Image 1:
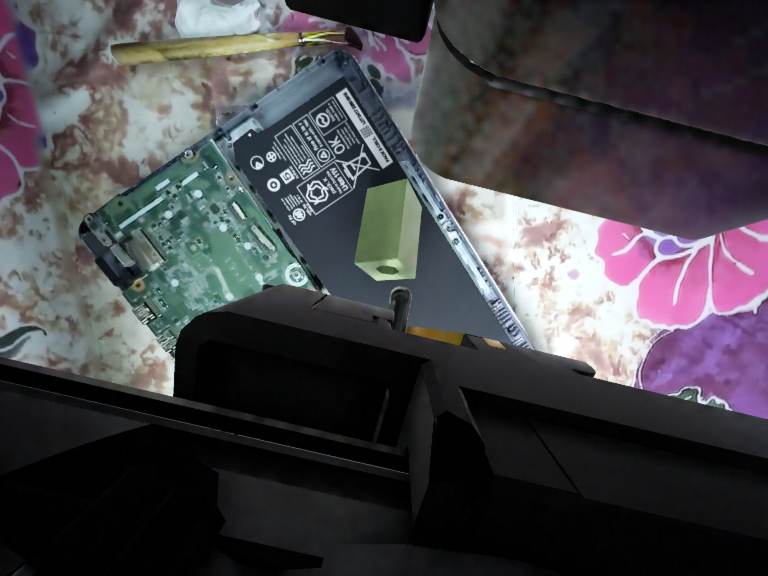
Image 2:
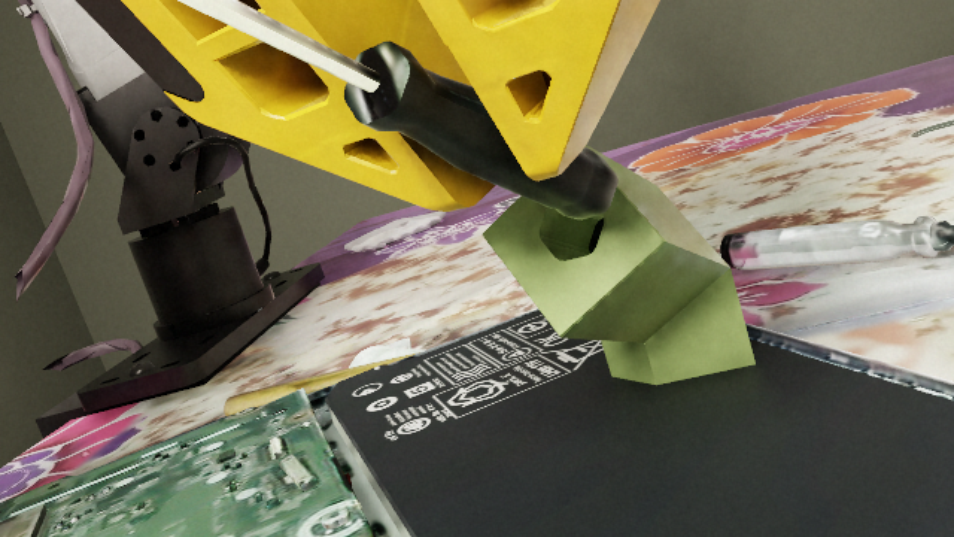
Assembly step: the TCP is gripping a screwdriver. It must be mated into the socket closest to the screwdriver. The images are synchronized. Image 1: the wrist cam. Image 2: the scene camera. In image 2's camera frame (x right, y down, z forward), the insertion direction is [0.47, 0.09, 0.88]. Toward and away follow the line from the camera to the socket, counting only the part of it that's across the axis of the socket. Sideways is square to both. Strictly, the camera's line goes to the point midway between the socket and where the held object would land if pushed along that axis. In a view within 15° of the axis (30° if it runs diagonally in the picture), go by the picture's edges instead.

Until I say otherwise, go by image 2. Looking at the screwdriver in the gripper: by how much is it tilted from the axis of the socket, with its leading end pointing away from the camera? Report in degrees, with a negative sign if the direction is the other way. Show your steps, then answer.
Leading end at [593, 191]
50 mm back along its center line: [379, 83]
If it were straight, that would be at [419, 110]
The difference has a component of 49.1 px away from the camera
At about 7.76 px/mm, that's 49.1 / 7.76 = 6.3 mm
Its back end leans asin(6.3 / 50) = 7° that way, so its leading end points towards the camera
Answer: -7
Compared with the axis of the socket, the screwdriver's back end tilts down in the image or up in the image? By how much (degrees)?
1° up
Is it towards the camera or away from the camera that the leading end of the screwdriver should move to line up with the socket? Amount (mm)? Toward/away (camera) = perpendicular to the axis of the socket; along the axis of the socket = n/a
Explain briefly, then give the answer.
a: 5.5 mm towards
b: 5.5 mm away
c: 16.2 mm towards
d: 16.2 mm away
Image 2: leading end at [593, 191], socket at [571, 226]
Image 1: leading end at [402, 289], socket at [387, 270]
Let g be the gap along the axis, d the offset away from image 2's camera, and s the offset downward in image 2
s ≈ -6.5 mm
In image 2 it looks -1.5 mm out along the axis: 0.4 g + 0.91 d + 0.05 s = -1.5
In image 1 it looks 8.0 mm out along the axis: 0.92 g - 0.22 d + 0.31 s = 8.0
Solving: g = 9.6 mm, d = -5.5 mm
Answer: b
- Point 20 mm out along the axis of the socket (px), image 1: [382, 309]
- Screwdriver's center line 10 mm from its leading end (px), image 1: [398, 308]
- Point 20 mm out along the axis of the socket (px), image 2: [518, 208]
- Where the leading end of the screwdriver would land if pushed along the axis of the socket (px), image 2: [615, 200]
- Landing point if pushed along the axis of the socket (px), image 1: [404, 270]
